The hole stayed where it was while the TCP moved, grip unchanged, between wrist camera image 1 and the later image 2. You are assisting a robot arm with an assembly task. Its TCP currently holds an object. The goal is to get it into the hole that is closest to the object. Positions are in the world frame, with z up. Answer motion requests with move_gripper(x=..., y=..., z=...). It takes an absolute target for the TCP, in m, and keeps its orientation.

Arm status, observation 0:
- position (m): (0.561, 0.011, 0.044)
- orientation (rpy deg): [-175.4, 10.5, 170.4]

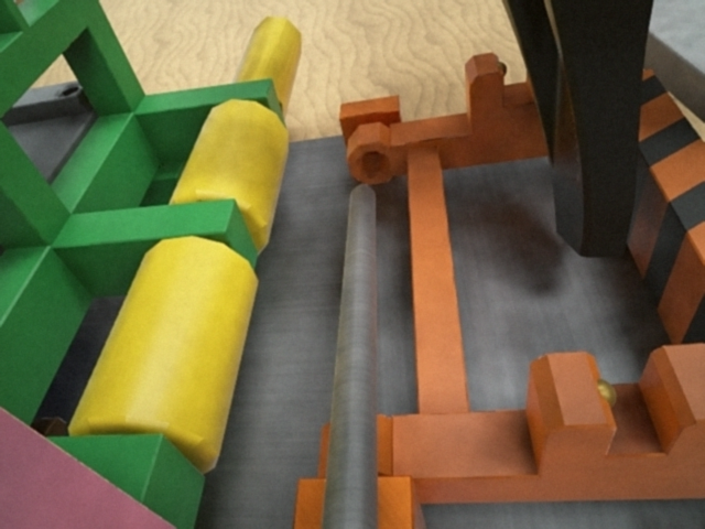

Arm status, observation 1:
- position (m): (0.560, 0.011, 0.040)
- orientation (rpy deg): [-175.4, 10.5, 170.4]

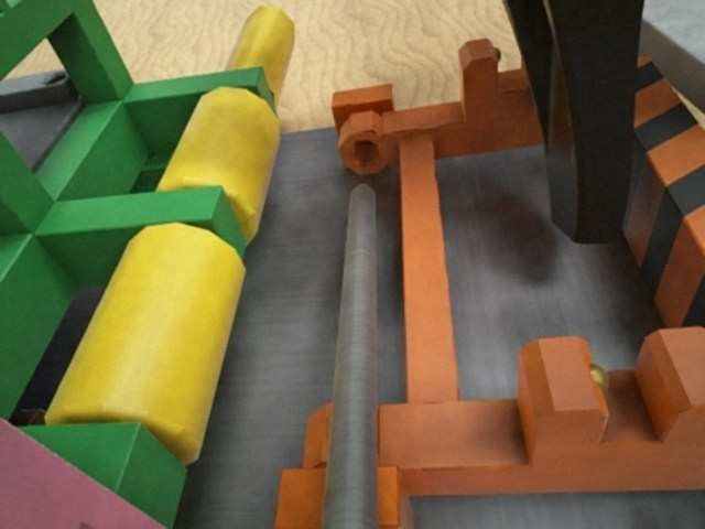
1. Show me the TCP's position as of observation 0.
(0.561, 0.011, 0.044)
